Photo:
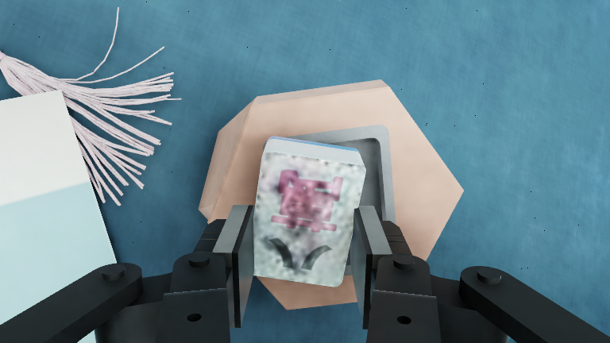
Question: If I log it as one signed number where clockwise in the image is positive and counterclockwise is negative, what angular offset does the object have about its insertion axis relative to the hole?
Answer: 17°
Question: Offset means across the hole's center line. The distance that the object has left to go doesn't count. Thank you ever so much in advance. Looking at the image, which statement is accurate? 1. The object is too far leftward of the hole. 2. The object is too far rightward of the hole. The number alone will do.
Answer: 1
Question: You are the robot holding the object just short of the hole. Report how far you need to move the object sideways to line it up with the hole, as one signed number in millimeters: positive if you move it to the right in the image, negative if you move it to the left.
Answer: +10 mm
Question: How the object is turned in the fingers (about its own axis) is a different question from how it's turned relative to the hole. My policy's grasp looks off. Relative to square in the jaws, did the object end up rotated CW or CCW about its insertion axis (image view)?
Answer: CW
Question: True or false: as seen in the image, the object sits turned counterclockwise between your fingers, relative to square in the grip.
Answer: False
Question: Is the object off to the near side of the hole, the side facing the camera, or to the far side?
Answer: near
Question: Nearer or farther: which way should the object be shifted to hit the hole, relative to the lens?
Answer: Farther
